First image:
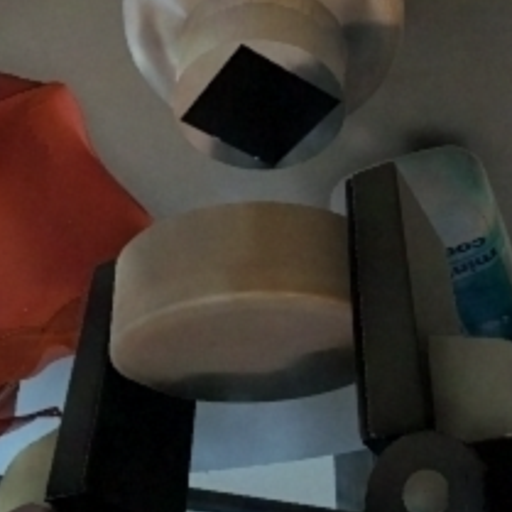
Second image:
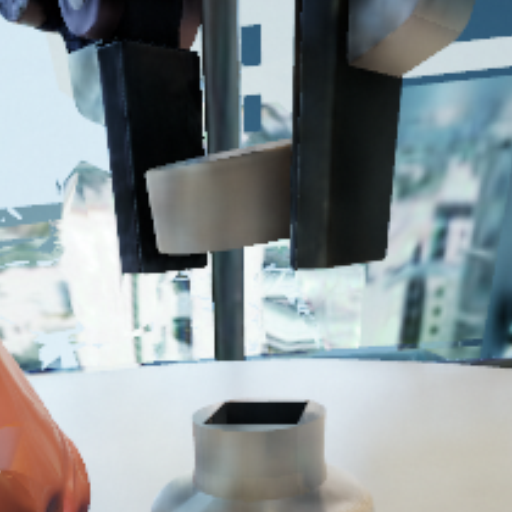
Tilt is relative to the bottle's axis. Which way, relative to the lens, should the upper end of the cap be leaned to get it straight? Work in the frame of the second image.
Away from the lens
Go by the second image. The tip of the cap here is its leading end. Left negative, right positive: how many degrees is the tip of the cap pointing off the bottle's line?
4.5°
